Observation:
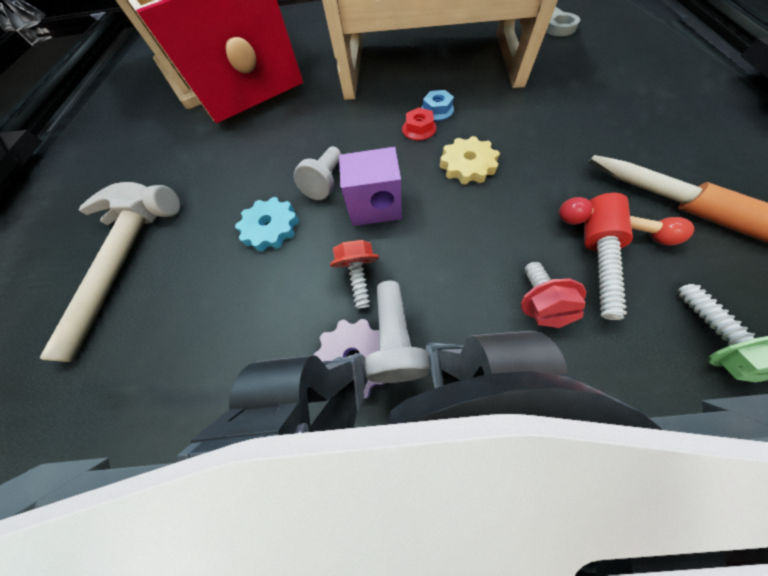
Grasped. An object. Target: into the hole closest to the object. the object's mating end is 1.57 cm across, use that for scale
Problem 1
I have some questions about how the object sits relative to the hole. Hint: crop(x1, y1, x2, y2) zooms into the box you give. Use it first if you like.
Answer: crop(230, 90, 540, 400)
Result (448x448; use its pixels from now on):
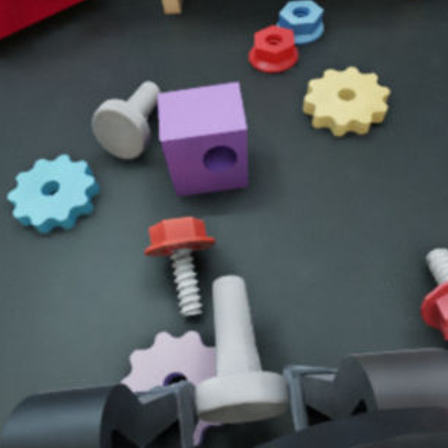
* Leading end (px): (228, 284)
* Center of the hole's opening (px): (220, 159)
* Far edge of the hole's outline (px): (221, 171)
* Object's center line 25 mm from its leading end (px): (234, 336)
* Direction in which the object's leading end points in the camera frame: [-0.09, -0.85, 0.52]
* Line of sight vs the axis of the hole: 46 degrees
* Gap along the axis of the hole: 76.1 mm
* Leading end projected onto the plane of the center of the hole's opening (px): (212, 154)

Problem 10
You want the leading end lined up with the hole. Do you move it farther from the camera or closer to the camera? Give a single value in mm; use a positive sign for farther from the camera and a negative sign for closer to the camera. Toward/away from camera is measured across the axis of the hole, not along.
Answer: 4.3

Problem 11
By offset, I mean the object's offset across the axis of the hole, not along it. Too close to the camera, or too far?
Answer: Too close.

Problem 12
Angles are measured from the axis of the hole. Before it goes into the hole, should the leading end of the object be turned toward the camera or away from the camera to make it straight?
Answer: toward

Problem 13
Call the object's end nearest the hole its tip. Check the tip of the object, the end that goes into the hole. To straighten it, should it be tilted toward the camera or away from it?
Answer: Toward the camera
